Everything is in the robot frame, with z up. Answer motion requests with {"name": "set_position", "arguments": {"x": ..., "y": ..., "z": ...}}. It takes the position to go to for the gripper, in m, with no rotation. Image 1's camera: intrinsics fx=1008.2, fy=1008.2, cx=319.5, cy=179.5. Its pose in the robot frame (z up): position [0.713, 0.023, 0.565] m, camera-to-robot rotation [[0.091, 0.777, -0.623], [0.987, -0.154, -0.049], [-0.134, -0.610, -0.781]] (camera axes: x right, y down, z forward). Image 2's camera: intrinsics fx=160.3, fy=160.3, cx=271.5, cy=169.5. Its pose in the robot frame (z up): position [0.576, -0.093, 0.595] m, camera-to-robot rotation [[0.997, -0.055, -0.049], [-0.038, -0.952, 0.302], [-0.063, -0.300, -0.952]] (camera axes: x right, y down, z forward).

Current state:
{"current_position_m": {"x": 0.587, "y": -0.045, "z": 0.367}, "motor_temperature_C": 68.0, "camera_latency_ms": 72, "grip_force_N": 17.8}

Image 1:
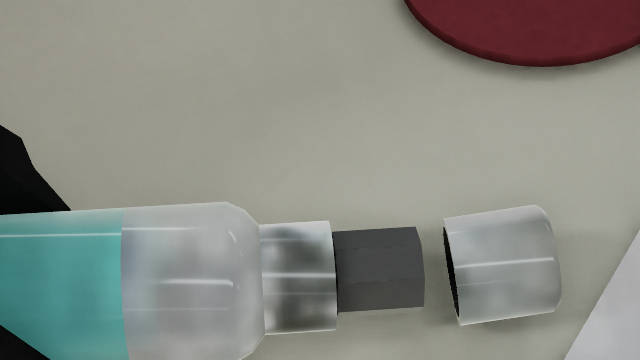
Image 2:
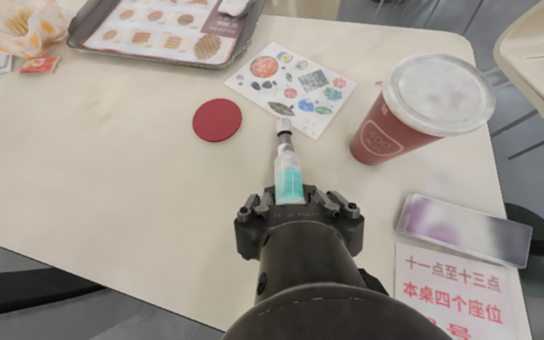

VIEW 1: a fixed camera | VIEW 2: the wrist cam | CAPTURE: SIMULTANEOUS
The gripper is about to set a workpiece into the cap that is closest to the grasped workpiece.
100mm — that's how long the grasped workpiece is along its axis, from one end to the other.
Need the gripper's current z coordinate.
0.367 m
